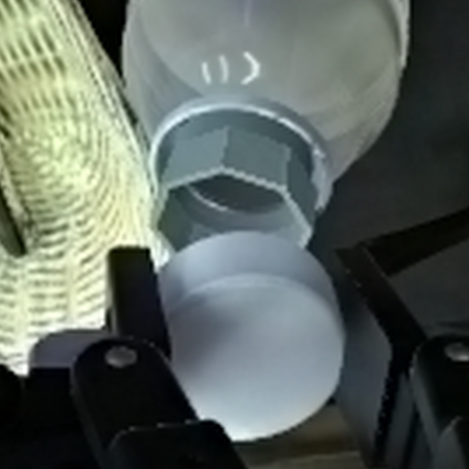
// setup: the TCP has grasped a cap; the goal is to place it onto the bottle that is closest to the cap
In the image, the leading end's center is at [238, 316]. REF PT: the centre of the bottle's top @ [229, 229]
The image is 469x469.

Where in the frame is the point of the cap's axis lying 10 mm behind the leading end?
[243, 351]

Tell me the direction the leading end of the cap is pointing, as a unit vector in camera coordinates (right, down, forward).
[0.09, -0.47, 0.88]

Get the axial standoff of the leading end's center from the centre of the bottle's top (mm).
10.2 mm

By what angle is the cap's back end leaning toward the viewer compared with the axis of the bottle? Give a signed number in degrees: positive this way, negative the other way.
17

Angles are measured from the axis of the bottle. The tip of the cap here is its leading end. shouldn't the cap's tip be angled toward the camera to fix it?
yes

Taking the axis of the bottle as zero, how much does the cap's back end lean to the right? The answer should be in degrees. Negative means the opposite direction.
11

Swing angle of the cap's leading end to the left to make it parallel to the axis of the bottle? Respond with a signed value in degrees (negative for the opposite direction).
-11

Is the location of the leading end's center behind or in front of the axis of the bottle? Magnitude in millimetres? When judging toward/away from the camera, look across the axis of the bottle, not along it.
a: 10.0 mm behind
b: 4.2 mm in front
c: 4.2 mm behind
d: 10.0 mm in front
a

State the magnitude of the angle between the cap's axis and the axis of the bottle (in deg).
20°
